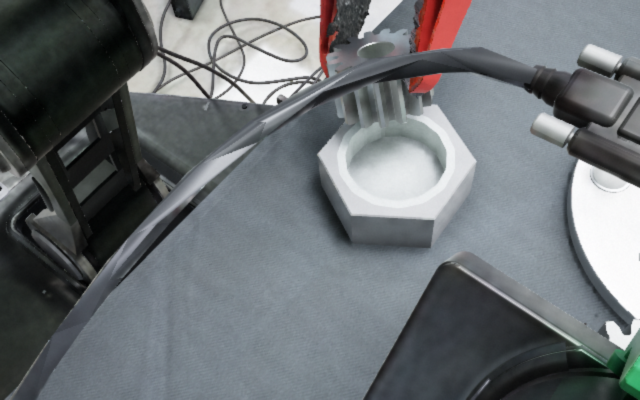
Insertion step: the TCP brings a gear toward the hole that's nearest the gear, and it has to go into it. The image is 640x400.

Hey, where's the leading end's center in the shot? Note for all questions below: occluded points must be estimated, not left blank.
[384, 103]
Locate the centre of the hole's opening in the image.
[395, 156]
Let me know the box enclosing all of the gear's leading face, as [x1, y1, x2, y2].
[337, 80, 434, 129]
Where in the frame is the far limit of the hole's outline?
[396, 116]
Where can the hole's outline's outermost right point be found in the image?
[447, 157]
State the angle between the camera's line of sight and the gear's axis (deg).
62
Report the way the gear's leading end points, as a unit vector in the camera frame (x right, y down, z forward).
[0.20, 0.80, 0.57]
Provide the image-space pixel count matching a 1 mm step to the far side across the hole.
1.9
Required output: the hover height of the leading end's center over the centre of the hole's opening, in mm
11.2
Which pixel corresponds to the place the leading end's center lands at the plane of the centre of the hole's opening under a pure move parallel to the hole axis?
[384, 119]
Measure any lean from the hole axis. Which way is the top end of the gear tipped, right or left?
It's tipped left.
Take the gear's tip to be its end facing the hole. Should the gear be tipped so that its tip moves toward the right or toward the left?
Its tip should move toward the left.
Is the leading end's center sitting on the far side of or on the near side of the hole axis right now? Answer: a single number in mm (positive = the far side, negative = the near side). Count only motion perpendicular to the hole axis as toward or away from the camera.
20.1
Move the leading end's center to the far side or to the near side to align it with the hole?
Near side
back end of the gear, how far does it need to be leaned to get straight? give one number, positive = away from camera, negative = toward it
-23°
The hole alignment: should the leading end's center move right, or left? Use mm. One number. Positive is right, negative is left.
5.2
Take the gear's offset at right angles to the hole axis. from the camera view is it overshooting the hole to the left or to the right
to the left
